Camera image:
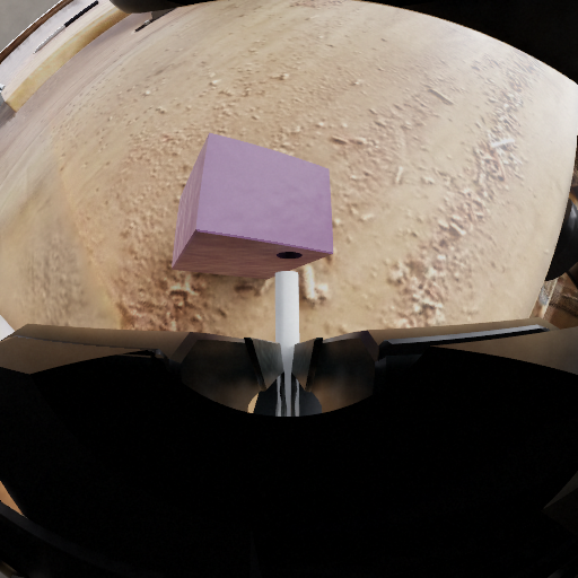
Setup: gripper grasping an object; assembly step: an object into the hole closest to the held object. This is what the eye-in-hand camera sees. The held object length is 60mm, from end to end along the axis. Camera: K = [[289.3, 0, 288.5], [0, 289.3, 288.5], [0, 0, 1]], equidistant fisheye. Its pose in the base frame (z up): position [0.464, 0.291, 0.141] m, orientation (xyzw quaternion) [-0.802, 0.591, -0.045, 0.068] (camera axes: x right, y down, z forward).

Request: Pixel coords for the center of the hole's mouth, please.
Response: [289, 255]
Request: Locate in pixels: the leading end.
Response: [286, 273]
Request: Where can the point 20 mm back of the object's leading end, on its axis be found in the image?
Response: [287, 333]
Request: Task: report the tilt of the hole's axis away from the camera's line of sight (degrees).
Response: 74
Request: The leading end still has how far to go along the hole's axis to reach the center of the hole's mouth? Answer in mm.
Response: 7.3 mm
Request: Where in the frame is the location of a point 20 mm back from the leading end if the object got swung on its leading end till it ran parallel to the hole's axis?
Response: [286, 333]
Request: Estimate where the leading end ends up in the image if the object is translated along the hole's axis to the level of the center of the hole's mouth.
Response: [286, 253]
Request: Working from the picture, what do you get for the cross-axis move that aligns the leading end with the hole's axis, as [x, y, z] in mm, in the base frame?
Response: [0.3, -0.8, -3.1]
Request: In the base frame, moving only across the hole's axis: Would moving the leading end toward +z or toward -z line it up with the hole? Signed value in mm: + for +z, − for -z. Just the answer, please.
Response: -3.1
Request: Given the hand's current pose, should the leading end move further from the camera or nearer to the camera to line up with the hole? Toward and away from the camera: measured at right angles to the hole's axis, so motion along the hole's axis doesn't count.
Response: Further
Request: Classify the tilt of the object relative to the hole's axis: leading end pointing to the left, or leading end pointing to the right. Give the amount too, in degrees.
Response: 1 degree left
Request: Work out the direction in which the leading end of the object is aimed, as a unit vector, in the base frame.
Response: [0.95, 0.31, -0.01]
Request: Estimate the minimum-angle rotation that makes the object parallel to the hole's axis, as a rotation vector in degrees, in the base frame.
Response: [0, -1, -1]
